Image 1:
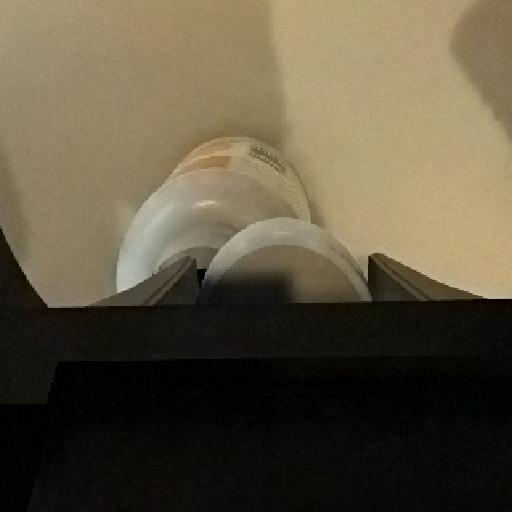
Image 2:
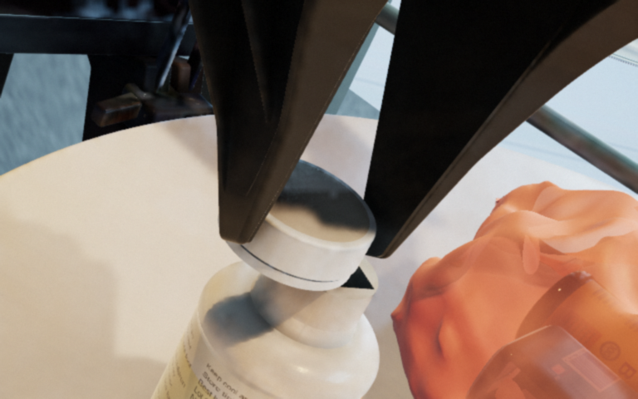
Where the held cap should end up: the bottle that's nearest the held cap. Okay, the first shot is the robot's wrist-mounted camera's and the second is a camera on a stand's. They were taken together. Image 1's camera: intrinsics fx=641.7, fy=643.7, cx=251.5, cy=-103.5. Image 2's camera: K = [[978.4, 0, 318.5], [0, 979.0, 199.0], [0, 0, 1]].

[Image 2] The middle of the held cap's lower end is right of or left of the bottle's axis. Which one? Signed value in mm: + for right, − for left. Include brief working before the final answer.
Leading end at (285, 241), bottle at (328, 262)
Gap along the axis ≈ 8.5 mm
Pushed straight on, it lands at (272, 265)
Its miss has a component of 47.5 px left
Scale that way ≈ 3.67 px/mm
Offset = 47.5 / 3.67 = 12.9 mm
So: -12.9
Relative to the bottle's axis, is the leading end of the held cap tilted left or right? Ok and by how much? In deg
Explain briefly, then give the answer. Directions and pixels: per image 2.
Leading end at (285, 241)
10 mm back along its center line: (301, 211)
If it were straight, that would be at (301, 211)
The difference has a component of 0.2 px left
At about 3.9 px/mm, that's 0.2 / 3.9 = 0.1 mm
Its tail end leans asin(0.1 / 10) = 1° that way, so its leading end points right
So: 1° right
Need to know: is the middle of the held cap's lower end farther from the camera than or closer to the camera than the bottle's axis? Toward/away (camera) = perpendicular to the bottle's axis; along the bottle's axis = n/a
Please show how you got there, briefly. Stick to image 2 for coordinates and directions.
Image 2: leading end at (285, 241), bottle at (328, 262)
Image 1: leading end at (285, 308), bottle at (202, 316)
Let g be the gap along the axis, d the offset away from image 2's camera, and s the offset to the right in image 2
s ≈ -12.9 mm
In image 2 it looks -0.7 mm out along the axis: 0.87 g + 0.49 d + 0.01 s = -0.7
In image 1 it looks -7.5 mm out along the axis: 0.38 g + 0.88 d - 0.27 s = -7.5
Solving: g = 8.4 mm, d = -16.1 mm
So: closer
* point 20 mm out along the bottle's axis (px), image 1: (189, 357)
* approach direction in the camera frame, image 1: [0.06, 0.21, 0.98]
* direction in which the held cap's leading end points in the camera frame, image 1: [0.05, 0.22, 0.97]
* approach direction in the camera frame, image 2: [-0.42, 0.79, 0.45]
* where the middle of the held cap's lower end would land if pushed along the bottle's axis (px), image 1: (285, 293)
